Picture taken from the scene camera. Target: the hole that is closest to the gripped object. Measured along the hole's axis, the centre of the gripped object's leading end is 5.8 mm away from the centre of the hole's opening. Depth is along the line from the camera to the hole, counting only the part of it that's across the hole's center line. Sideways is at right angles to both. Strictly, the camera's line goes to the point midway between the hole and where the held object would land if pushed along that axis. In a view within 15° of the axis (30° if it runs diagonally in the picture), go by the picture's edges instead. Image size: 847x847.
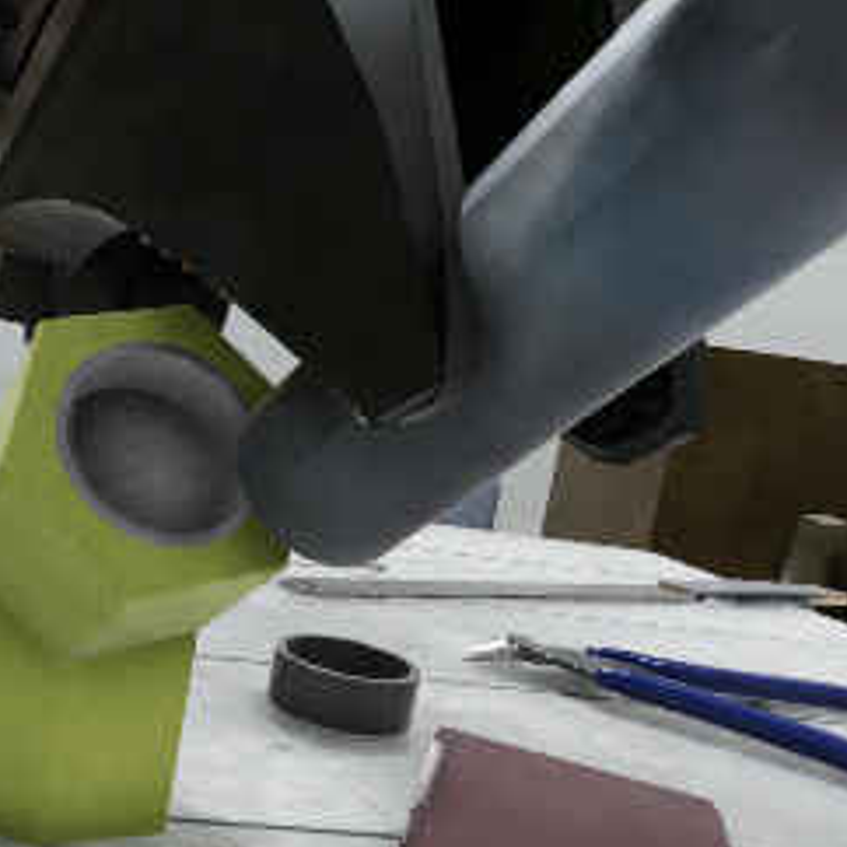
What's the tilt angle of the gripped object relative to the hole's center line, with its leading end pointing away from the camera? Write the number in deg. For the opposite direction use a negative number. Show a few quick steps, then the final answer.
Leading end at (319, 480)
50 mm back along its center line: (592, 248)
If it were straight, that would be at (573, 275)
The difference has a component of 35.3 px away from the camera
At about 6.55 px/mm, that's 35.3 / 6.55 = 5.4 mm
Its rear end leans asin(5.4 / 50) = 6° that way, so its leading end points toward the camera
Answer: -6
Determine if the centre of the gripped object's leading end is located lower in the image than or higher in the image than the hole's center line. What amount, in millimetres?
Lower, 18.6 mm
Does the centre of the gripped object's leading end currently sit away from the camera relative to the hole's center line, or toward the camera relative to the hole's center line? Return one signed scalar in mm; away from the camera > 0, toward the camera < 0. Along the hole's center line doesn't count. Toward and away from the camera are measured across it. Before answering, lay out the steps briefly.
Leading end at (319, 480), hole at (164, 440)
Gap along the axis ≈ 5.8 mm
Pushed straight in, it lands at (299, 497)
Its miss has a component of 56.2 px away from the camera
Scale that way ≈ 5.91 px/mm
Offset = 56.2 / 5.91 = 9.5 mm
Answer: 9.5
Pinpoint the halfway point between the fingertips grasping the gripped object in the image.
(484, 446)
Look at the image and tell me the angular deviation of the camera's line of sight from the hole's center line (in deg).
34 degrees
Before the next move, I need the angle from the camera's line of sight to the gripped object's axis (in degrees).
44 degrees
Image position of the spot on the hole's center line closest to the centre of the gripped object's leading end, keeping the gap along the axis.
(180, 421)
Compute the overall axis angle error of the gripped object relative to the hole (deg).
6 degrees
